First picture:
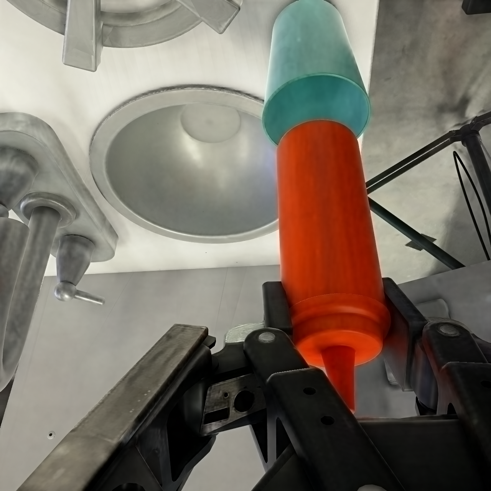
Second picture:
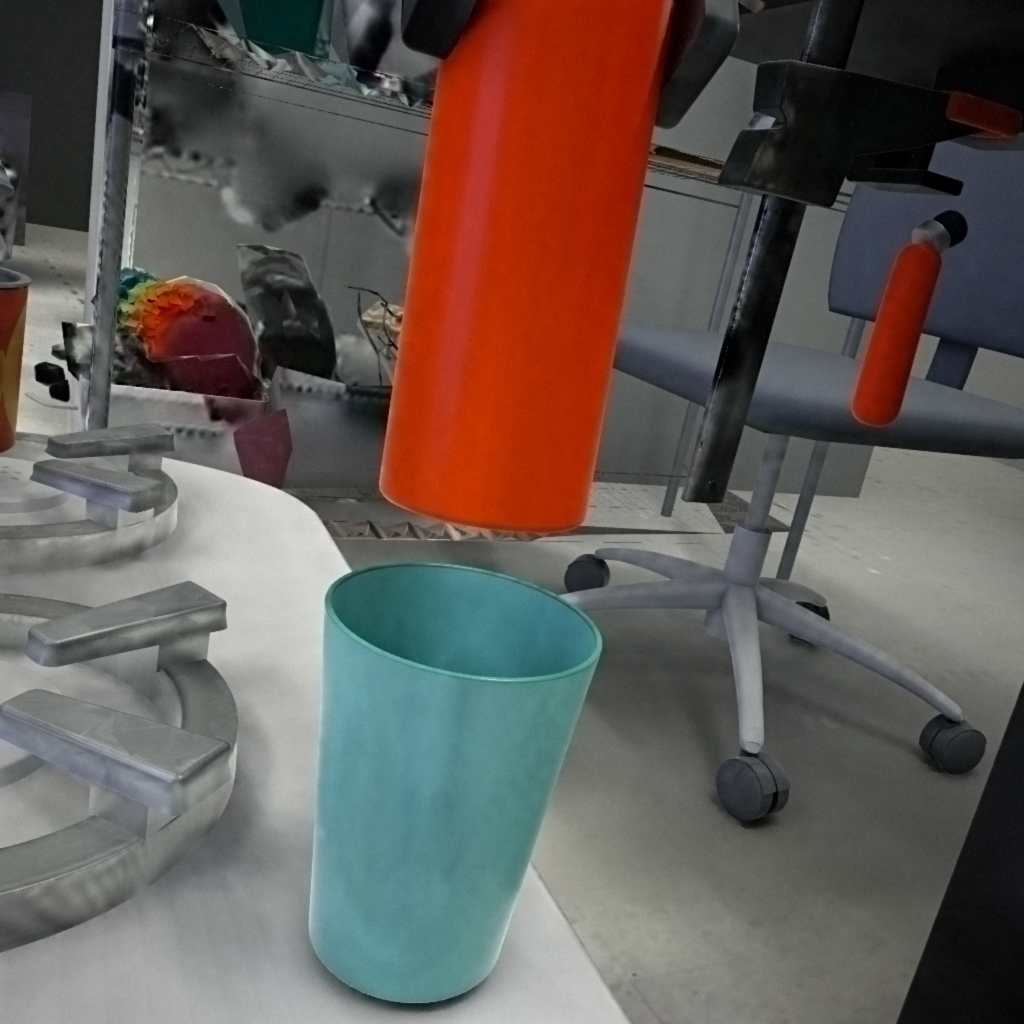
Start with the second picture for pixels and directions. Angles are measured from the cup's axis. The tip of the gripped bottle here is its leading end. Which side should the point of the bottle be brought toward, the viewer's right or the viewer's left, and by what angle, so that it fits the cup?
The viewer's left, 2°
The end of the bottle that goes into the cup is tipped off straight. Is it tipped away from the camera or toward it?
toward
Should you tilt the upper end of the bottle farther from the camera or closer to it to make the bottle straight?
closer
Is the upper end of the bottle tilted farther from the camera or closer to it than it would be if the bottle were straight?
farther
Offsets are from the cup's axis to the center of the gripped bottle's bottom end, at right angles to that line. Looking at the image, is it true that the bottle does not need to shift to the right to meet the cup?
No
